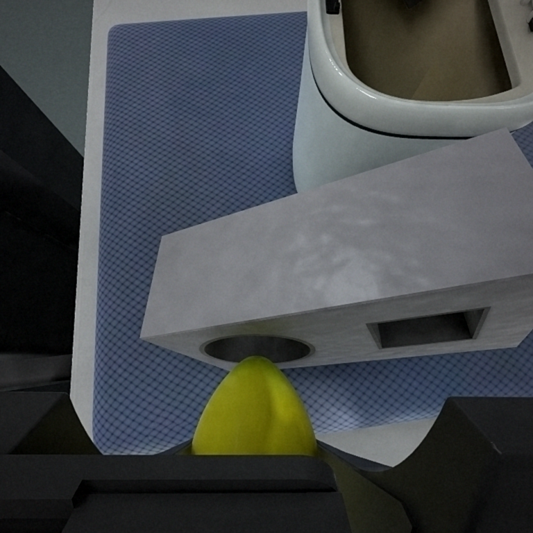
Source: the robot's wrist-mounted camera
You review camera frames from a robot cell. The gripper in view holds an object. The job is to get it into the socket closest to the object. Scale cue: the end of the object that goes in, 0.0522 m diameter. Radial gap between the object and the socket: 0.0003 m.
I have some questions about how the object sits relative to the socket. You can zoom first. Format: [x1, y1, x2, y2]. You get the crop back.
[170, 300, 350, 480]
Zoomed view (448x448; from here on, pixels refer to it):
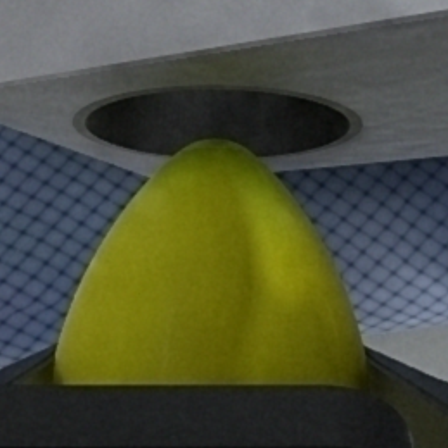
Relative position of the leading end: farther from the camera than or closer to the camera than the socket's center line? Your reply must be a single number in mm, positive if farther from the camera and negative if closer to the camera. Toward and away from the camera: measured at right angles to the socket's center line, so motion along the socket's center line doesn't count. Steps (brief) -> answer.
Leading end at (215, 139), socket at (218, 129)
Gap along the axis ≈ 2.8 mm
Pushed straight in, it lands at (216, 124)
Its miss has a component of 4.7 px closer to the camera
Scale that way ≈ 1.31 px/mm
Offset = 4.7 / 1.31 = 3.6 mm
Answer: -3.6
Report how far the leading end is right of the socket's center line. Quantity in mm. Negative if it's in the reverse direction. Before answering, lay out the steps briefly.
Leading end at (215, 139), socket at (218, 129)
Gap along the axis ≈ 2.8 mm
Pushed straight in, it lands at (216, 124)
Its miss has a component of 2.1 px left
Scale that way ≈ 5.02 px/mm
Offset = 2.1 / 5.02 = 0.4 mm
Answer: -0.4
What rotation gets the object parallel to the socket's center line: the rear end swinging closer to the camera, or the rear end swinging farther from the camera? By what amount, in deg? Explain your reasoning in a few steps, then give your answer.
If it were straight, the object would be seen about 76° from end-on
It's seen about 85° from end-on
Its rear end leans 85 - 76 = 9° farther from the camera, so its leading end points closer to the camera
Answer: Closer, 9°
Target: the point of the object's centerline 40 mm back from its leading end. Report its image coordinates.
(209, 374)
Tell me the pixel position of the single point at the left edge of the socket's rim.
(86, 127)
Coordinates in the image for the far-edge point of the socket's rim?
(217, 158)
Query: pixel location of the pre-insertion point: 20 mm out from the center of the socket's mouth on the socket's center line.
(216, 235)
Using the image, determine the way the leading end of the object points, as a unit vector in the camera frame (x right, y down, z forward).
[0.02, -0.93, 0.37]
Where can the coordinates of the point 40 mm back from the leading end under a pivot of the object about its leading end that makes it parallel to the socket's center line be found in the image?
(211, 378)
